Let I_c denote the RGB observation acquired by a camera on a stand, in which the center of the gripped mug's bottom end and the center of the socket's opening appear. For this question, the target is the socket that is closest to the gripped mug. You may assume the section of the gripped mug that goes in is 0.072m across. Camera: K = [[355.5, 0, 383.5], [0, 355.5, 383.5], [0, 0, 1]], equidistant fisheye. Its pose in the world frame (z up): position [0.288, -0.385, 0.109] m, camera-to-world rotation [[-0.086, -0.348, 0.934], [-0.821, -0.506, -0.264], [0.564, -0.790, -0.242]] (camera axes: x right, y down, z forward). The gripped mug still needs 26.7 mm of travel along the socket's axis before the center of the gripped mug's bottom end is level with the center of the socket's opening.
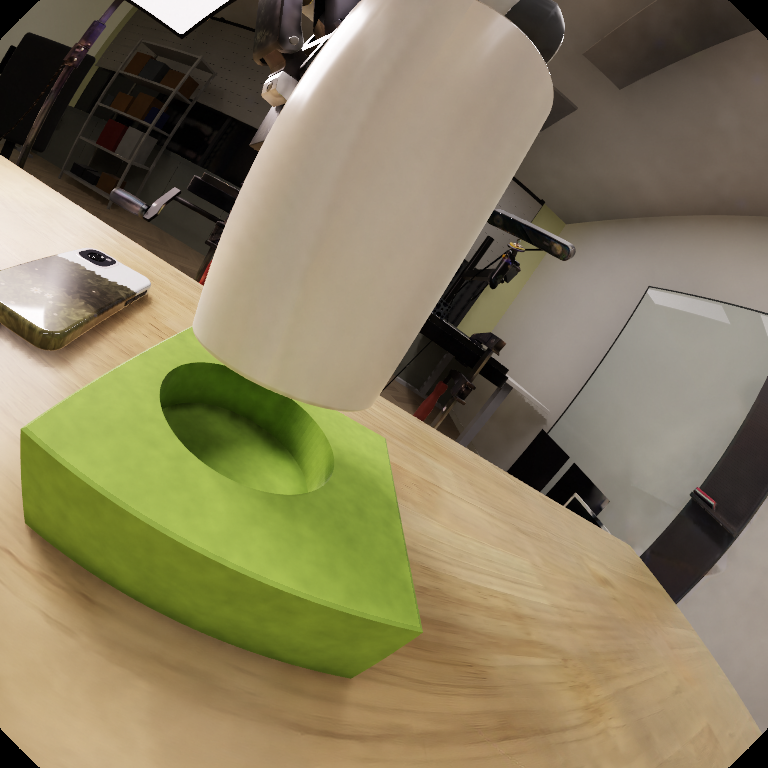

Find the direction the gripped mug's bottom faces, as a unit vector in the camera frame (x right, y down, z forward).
[-0.46, 0.87, 0.19]

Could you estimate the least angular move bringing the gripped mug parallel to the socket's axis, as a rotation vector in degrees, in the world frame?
[7, -5, 0]

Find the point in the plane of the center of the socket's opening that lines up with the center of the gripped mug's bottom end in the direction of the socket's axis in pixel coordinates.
x=251, y=419

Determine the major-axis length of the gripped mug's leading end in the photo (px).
196 px

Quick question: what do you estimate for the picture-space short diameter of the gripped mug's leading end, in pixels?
54 px

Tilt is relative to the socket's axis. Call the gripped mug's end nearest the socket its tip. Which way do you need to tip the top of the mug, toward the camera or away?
toward

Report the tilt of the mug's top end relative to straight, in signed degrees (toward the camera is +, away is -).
-5°

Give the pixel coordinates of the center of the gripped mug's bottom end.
x=284, y=361

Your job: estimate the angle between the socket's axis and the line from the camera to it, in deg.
60 degrees

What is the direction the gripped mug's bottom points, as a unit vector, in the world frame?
[-0.08, -0.12, -0.99]

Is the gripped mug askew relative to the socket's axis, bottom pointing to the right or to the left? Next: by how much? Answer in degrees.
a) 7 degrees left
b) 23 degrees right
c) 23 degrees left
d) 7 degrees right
d

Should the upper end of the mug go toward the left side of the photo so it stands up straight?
No

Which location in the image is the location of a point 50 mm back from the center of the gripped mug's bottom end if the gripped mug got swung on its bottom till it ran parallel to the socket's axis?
x=364, y=236

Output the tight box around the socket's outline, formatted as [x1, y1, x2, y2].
[159, 362, 334, 493]

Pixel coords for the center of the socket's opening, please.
x=251, y=419

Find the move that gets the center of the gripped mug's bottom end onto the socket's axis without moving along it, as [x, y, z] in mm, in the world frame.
[0.2, -0.2, 0.0]

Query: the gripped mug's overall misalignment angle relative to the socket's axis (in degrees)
8 degrees

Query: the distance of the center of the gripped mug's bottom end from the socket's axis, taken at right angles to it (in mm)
0.3 mm
